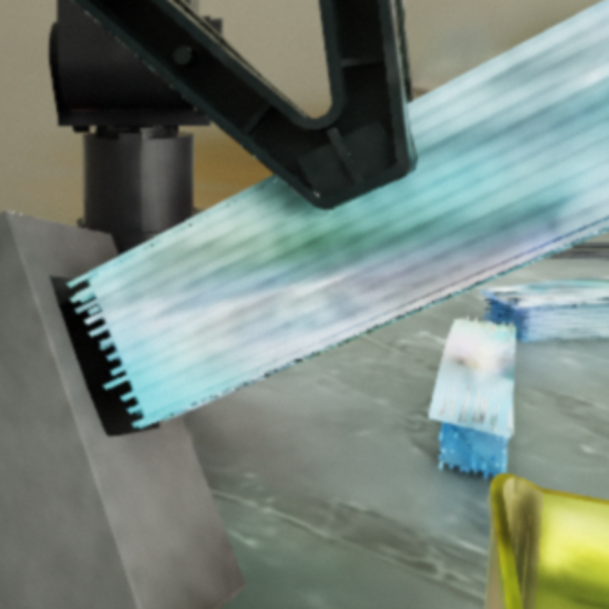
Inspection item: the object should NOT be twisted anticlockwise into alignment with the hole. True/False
True
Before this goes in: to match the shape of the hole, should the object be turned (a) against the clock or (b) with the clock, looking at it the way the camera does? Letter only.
b
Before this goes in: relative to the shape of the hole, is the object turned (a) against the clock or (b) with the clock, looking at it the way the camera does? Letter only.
a
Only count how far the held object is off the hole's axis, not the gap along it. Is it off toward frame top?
No
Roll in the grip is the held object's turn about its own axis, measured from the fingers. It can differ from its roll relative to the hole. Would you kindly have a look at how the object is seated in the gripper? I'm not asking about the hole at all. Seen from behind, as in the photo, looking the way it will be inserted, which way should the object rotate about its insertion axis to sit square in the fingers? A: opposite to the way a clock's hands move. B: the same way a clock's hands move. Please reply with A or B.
A
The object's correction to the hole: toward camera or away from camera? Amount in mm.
Away from camera, 3 mm.
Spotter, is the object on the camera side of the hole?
Yes
